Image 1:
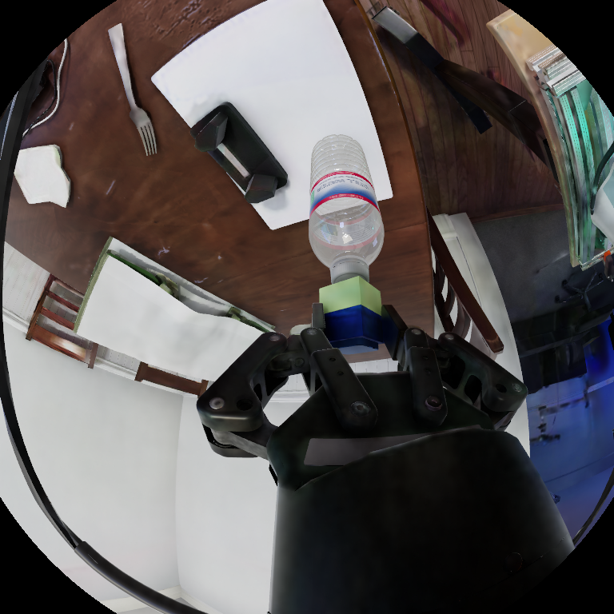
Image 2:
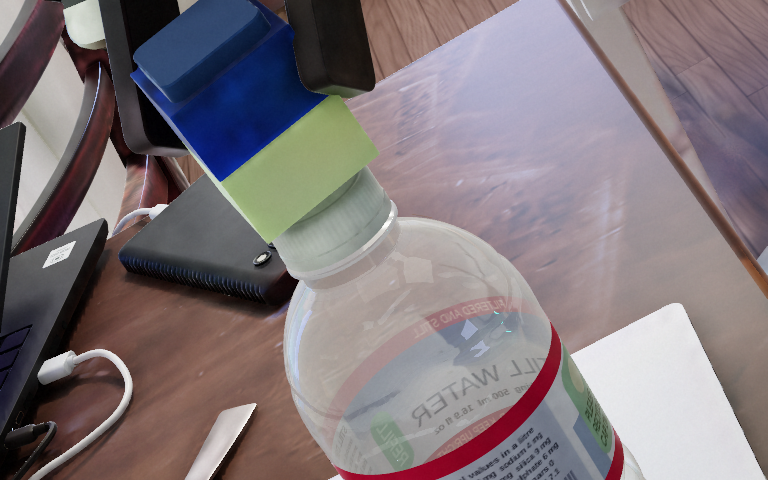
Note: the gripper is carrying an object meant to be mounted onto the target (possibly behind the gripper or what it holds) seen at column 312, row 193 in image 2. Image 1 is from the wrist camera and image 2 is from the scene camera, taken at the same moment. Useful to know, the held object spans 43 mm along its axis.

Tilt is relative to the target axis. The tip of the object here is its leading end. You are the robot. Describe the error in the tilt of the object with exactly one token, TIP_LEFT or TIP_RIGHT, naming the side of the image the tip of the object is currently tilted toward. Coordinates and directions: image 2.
TIP_RIGHT
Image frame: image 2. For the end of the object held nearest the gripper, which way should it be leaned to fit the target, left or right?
right
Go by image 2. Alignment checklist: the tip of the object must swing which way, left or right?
left
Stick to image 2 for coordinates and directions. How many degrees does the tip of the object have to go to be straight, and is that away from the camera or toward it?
7°, toward the camera
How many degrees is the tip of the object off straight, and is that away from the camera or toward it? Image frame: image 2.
7°, away from the camera
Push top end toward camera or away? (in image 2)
away
